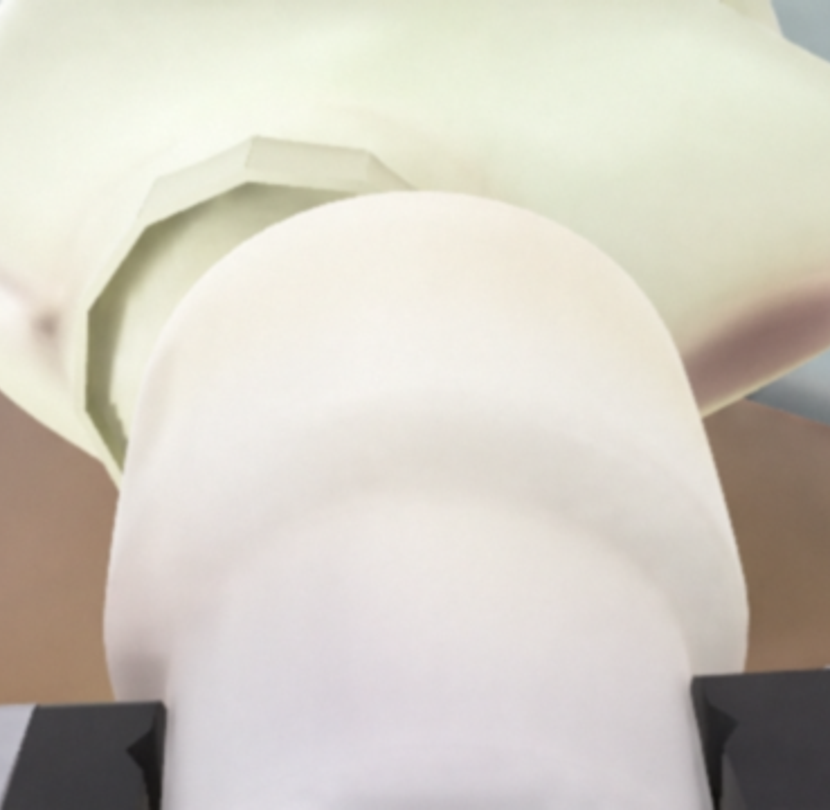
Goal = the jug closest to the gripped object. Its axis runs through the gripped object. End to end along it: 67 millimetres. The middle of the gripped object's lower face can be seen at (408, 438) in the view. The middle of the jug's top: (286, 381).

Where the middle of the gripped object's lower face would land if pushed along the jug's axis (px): (406, 378)
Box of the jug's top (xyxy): [71, 170, 505, 566]
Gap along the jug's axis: 15.6 mm
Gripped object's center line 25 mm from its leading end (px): (417, 585)

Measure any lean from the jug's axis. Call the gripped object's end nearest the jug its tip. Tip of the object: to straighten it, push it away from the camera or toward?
Away

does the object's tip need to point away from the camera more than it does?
yes

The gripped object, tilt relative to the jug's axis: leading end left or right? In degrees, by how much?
1 degree left
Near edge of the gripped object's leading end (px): (429, 184)

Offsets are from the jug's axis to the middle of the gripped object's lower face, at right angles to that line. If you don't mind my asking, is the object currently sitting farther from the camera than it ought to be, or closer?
closer
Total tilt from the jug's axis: 6 degrees
